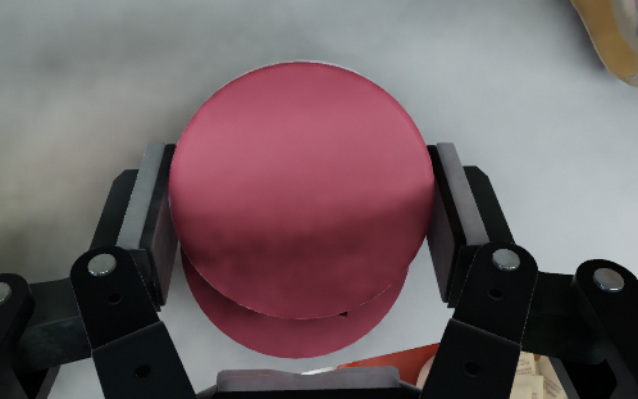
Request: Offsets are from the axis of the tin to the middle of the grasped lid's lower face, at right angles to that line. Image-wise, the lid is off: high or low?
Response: High
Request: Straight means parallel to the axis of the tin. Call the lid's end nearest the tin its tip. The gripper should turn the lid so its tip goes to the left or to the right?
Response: So the tip goes to the left.
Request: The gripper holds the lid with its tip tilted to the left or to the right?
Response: The tip is tilted to the right.
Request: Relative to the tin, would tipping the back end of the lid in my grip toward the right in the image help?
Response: Yes
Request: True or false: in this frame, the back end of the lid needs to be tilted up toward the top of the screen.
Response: True
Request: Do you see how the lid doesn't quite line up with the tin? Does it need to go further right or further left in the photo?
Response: It needs to go further right.
